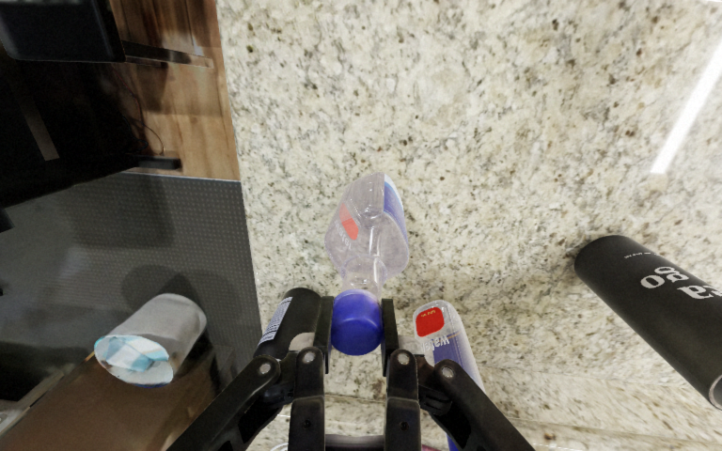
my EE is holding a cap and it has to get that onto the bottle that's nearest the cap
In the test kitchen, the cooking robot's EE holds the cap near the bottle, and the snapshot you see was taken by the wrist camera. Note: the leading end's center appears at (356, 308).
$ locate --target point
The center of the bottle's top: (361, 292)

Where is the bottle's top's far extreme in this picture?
(359, 307)

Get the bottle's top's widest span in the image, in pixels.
40

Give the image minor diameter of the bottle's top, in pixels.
31

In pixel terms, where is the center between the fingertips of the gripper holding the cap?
(355, 308)

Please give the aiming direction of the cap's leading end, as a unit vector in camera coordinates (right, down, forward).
[0.00, -0.42, 0.91]

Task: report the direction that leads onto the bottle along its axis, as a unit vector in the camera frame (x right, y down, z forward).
[0.08, -0.43, 0.90]

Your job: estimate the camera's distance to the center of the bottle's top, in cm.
17.5 cm

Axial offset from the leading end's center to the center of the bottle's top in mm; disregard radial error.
7.7 mm

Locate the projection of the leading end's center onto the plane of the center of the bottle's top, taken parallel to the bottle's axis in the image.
(357, 300)

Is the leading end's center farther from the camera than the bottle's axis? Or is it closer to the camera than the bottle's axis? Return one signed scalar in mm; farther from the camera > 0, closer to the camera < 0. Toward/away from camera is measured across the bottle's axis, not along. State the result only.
6.8

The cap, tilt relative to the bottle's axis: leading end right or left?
left
